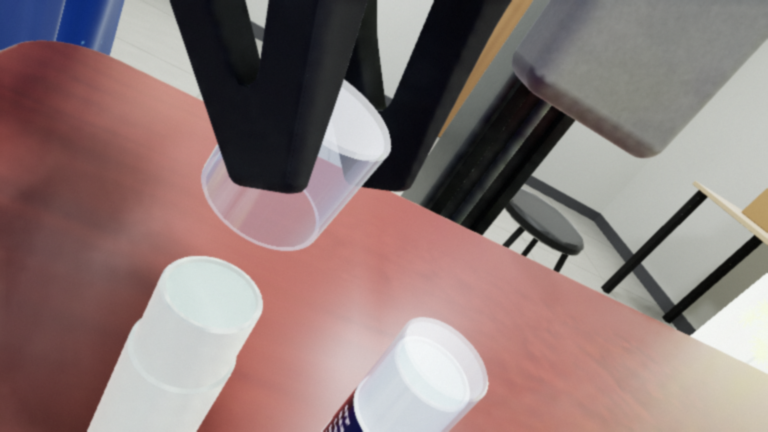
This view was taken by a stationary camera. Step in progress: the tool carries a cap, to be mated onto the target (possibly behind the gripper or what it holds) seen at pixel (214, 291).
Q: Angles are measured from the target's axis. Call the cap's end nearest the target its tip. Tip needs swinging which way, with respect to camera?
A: Toward the camera.

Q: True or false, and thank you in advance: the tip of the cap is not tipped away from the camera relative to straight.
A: False

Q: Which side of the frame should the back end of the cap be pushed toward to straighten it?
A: Left
